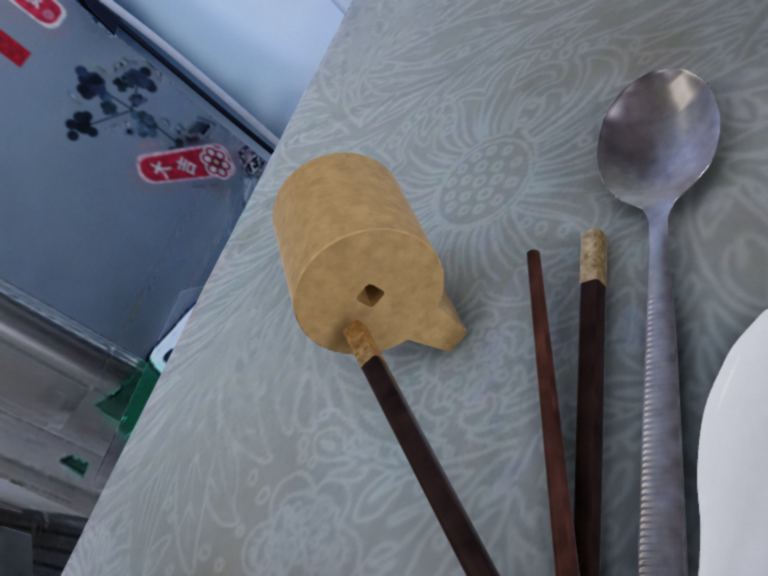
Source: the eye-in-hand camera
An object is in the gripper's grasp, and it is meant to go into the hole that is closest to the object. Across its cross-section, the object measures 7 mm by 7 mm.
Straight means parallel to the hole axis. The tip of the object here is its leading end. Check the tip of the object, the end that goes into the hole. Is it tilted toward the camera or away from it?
Away from it

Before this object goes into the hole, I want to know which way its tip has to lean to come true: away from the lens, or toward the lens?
Toward the lens

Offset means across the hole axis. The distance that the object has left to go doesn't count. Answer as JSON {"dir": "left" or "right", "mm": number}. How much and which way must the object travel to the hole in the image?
{"dir": "right", "mm": 8.8}

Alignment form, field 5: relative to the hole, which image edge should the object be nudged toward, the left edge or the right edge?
Right edge

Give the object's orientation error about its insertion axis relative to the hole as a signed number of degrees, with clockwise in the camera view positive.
12°

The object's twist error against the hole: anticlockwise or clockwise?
The twist error is clockwise.

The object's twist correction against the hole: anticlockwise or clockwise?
The twist correction is anticlockwise.

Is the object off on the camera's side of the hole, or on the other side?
the other side

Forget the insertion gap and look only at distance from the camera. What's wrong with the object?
Too far from the camera.

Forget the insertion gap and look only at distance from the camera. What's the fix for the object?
Move it toward the camera.

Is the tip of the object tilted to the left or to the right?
The tip is tilted to the left.

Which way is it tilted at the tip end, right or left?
left
